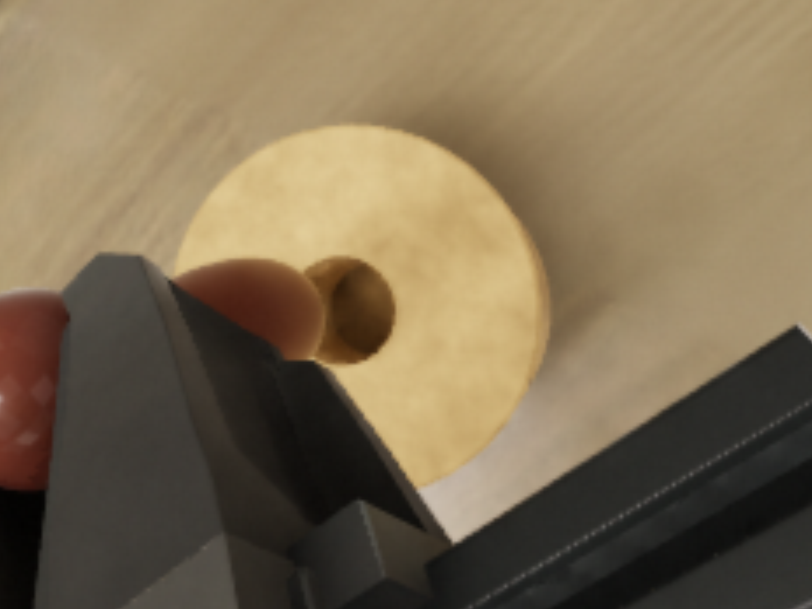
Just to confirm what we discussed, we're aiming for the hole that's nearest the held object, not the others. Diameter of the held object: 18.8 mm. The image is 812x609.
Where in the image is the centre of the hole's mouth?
[339, 310]
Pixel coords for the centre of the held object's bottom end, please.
[273, 316]
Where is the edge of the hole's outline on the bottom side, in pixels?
[340, 366]
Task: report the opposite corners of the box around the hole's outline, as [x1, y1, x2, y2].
[286, 256, 395, 365]
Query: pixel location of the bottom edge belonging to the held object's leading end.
[275, 371]
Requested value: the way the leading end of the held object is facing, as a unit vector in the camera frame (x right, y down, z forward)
[0.44, -0.05, 0.89]
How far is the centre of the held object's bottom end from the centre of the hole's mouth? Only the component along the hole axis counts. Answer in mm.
Can't tell exactly when looking along the axis: probably 31 to 50 mm. A look from the side would settle it.
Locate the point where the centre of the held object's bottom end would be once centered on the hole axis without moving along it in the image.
[284, 313]
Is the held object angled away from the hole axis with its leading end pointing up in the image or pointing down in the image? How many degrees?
up, 5°
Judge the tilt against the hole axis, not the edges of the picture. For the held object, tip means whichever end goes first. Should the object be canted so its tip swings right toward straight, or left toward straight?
Left
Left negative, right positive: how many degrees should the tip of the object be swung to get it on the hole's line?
-3°
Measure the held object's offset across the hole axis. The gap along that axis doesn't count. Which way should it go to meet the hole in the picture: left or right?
Right
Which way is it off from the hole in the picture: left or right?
Left
